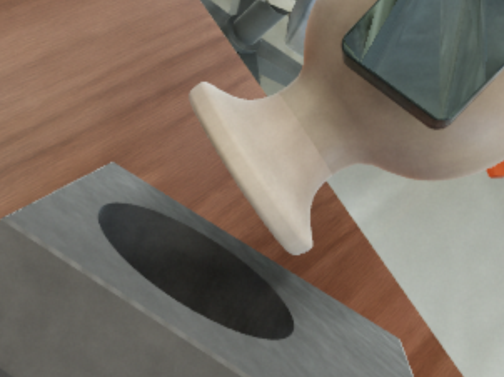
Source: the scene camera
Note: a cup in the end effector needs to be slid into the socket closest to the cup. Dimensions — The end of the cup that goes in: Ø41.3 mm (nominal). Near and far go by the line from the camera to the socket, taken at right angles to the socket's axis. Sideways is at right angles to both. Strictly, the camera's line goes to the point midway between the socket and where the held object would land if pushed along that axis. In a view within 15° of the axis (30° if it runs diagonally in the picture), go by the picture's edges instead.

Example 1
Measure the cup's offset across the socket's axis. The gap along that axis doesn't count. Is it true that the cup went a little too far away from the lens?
Yes
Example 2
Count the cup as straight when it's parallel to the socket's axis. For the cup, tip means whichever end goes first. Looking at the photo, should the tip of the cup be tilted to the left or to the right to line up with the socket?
To the right.
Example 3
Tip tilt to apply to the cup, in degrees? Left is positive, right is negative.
-26°
